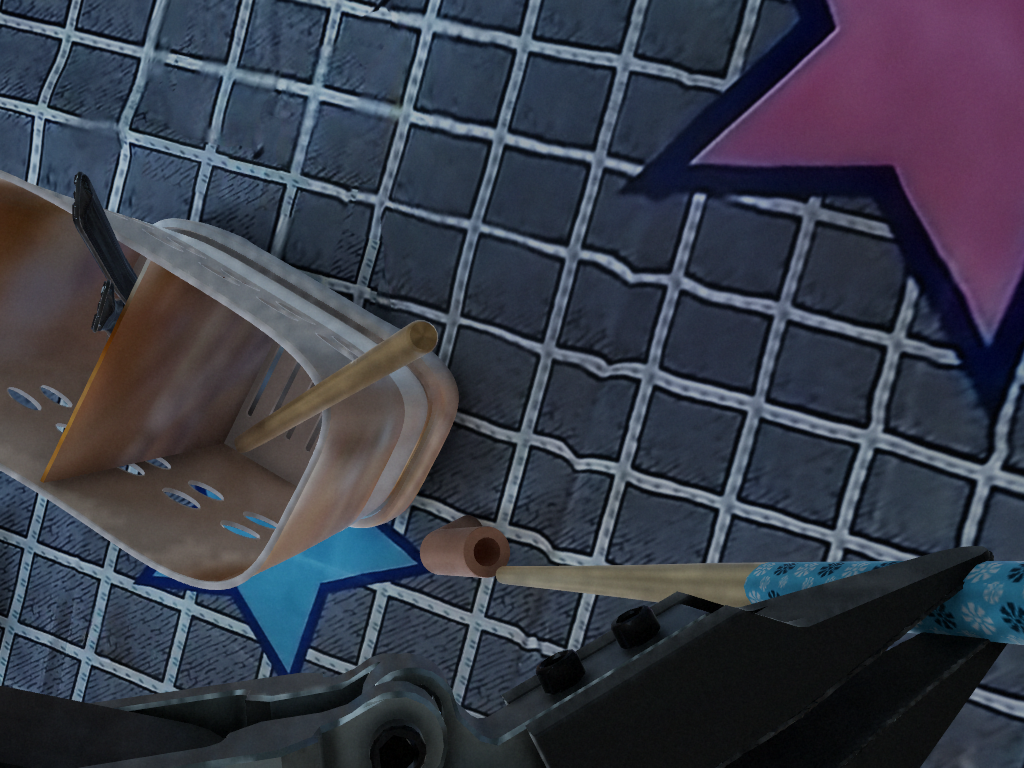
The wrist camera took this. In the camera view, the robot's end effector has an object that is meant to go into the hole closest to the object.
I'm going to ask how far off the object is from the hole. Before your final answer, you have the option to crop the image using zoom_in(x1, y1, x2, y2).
zoom_in(410, 510, 560, 660)
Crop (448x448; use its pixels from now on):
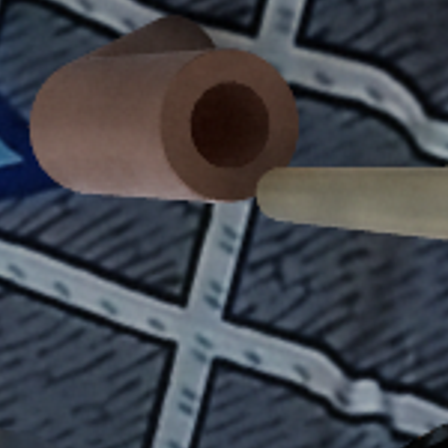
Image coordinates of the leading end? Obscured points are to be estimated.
(278,194)
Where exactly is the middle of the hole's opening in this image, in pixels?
(230,125)
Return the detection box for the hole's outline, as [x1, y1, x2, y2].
[190, 81, 269, 168]
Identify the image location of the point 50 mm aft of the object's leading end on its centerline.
(427,201)
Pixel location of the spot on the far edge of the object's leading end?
(303,194)
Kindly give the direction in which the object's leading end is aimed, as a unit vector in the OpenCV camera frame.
[-0.29, 0.18, 0.94]
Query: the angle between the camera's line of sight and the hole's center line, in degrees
22 degrees
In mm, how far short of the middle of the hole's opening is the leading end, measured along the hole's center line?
2.8 mm
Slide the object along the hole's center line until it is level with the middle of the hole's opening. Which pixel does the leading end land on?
(268,193)
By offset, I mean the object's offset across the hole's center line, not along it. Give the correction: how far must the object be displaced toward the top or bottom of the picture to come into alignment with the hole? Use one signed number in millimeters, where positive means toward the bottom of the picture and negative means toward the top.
-7.4 mm
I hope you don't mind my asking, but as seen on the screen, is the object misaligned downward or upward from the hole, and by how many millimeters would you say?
Downward, 7.4 mm
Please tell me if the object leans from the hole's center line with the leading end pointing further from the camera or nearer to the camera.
Further
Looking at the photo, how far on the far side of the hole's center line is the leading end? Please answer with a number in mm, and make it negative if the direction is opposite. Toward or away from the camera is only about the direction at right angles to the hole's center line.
4.9
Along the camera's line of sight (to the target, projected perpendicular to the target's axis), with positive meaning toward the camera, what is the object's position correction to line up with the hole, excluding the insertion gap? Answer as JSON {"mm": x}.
{"mm": 4.9}
